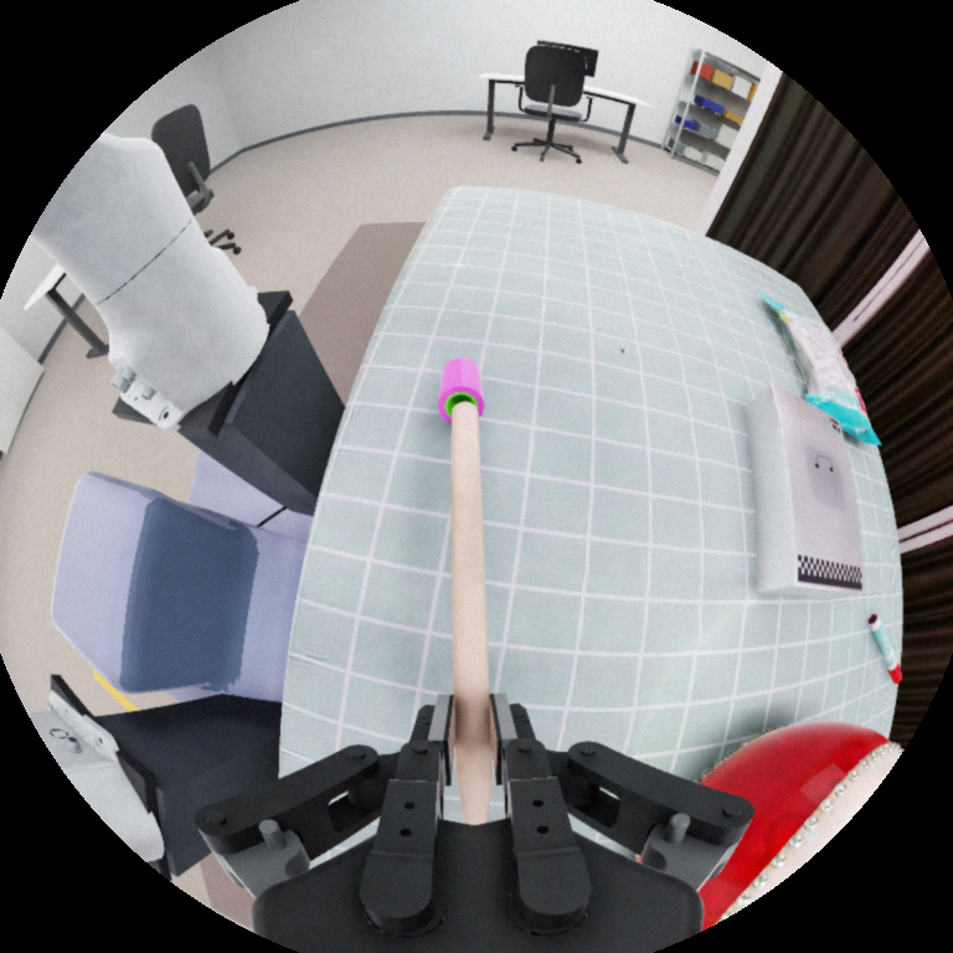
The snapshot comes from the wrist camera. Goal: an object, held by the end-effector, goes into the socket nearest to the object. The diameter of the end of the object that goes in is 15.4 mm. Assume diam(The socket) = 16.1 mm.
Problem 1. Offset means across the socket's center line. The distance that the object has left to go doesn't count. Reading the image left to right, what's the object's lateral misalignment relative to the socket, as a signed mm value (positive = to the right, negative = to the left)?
+2 mm
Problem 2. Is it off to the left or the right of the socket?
right
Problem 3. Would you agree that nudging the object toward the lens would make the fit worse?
Yes
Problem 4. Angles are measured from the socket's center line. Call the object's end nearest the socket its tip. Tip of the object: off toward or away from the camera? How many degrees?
Toward, 20°
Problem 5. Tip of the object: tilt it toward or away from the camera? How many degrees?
Away, 20°
